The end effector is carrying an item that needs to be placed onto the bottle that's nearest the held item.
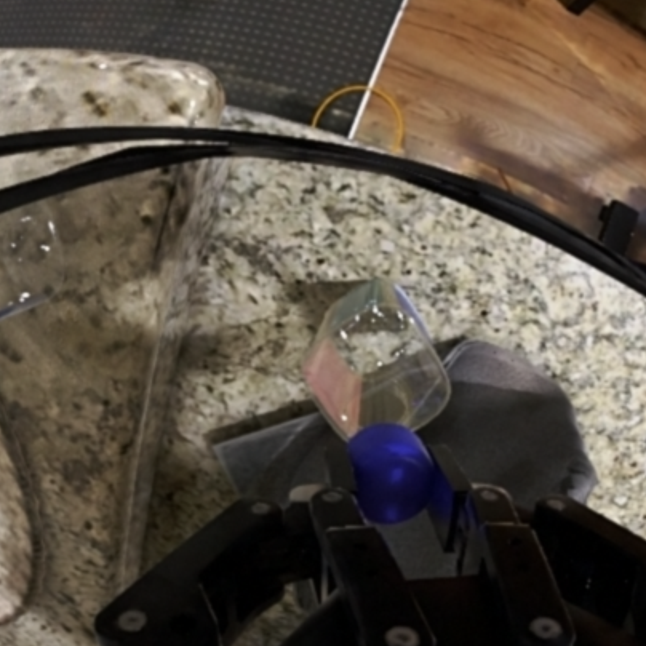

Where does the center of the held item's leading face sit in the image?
(383, 463)
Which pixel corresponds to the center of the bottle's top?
(376, 421)
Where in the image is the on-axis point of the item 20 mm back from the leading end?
(393, 490)
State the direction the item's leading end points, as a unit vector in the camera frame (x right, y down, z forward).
[-0.07, -0.42, 0.91]
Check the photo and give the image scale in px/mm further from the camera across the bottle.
2.4
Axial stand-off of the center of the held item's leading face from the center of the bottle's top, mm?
19 mm
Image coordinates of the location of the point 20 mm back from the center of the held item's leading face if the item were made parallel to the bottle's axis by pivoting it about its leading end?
(383, 492)
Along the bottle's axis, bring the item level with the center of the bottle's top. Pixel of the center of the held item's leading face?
(383, 440)
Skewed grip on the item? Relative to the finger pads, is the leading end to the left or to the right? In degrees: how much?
Left, 2°
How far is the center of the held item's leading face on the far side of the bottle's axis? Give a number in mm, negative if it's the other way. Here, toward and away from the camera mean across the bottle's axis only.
+8
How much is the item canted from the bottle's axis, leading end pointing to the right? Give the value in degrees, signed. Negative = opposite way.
-9
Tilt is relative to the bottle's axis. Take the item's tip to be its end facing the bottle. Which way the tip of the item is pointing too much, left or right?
It points too much to the left.
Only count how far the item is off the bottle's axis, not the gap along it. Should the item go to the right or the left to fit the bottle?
It should go to the left.
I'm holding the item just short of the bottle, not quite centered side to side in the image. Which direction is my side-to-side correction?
Leftward.
